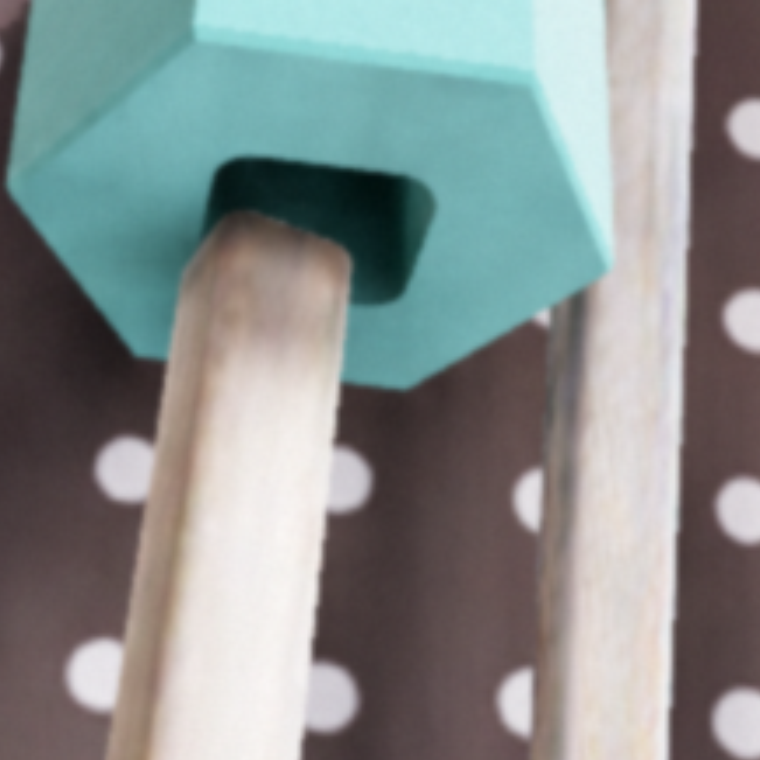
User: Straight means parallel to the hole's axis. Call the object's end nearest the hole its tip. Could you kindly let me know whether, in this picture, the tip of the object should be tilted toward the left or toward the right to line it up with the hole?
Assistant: The tip should be tilted toward the left.
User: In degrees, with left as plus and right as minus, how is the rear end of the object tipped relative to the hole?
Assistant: +3.1°
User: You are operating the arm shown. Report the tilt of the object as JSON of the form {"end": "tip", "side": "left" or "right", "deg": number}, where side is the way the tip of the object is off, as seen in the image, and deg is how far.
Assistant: {"end": "tip", "side": "right", "deg": 3.1}
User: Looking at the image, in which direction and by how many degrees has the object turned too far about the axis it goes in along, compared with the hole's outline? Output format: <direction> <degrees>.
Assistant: clockwise 15.7
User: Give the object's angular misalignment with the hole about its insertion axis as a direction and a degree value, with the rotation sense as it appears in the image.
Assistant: clockwise 15.7 deg
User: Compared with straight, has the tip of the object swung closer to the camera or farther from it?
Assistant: farther
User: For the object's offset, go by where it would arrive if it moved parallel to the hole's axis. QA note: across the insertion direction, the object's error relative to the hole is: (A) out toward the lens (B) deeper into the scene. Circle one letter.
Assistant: B
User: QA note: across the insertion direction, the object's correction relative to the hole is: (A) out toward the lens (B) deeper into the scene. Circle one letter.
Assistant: A
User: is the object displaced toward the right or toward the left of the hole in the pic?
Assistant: toward the left
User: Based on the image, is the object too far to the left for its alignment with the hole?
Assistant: Yes
